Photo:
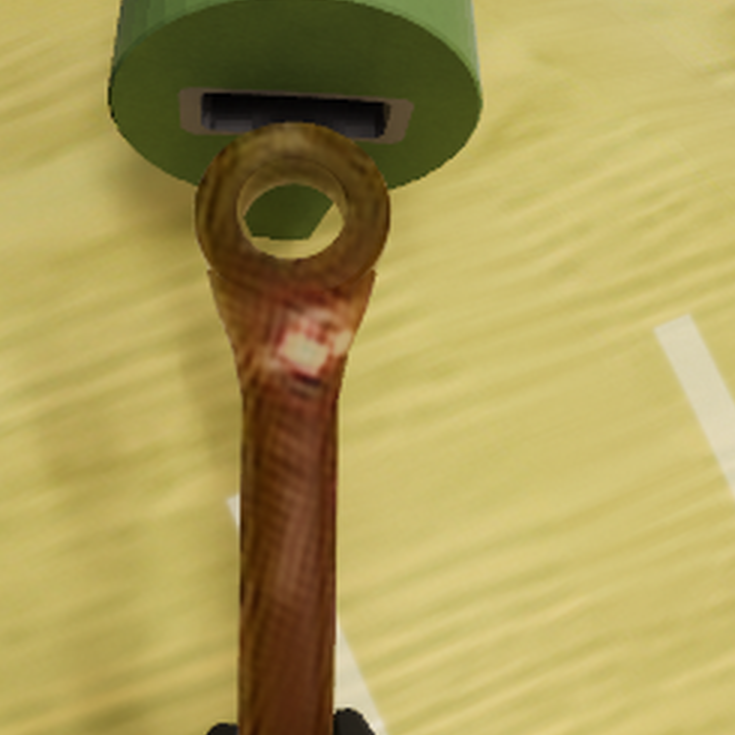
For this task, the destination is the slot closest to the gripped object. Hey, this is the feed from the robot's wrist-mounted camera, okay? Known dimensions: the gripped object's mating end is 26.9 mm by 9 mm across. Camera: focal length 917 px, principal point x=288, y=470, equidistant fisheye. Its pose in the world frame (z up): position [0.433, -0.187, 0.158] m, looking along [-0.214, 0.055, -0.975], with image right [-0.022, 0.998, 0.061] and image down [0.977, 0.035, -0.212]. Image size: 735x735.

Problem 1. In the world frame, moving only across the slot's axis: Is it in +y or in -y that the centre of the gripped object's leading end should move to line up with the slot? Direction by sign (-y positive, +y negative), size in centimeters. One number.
-0.03
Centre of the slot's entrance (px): x=294, y=115
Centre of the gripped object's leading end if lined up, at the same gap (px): x=294, y=146

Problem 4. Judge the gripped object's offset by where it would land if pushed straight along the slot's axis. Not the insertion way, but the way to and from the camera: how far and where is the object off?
3.8 mm too close to the camera

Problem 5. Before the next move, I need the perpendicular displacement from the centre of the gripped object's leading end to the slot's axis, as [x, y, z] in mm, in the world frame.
[0.0, 0.3, -3.8]
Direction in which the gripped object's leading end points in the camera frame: [0.01, -1.00, 0.10]
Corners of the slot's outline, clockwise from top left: x=200, y=92, x=393, y=102, x=382, y=139, x=201, y=130
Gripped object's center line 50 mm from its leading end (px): x=288, y=482
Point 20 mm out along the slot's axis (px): x=292, y=232
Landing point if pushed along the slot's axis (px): x=294, y=101

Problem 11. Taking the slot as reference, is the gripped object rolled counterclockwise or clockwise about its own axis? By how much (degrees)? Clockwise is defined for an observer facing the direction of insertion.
Counterclockwise, 4 degrees

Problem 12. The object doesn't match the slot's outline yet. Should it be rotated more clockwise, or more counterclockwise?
It should be rotated more clockwise.

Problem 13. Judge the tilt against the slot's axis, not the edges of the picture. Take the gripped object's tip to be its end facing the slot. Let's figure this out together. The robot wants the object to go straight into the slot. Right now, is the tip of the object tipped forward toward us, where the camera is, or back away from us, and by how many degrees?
Forward toward us, 7 degrees.

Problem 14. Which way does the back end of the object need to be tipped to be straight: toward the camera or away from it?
The back end needs to be tipped toward the camera.
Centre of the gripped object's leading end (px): x=293, y=132
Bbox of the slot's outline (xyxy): [200, 92, 393, 139]

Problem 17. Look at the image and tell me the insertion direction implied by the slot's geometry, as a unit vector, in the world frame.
[-1.00, 0.00, 0.00]
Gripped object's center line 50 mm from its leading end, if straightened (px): x=285, y=475

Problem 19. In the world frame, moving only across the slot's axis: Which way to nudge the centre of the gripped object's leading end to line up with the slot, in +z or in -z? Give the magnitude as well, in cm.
-z, 0.38 cm

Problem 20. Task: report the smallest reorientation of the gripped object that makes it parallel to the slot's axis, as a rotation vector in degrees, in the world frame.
[0, -7, -1]
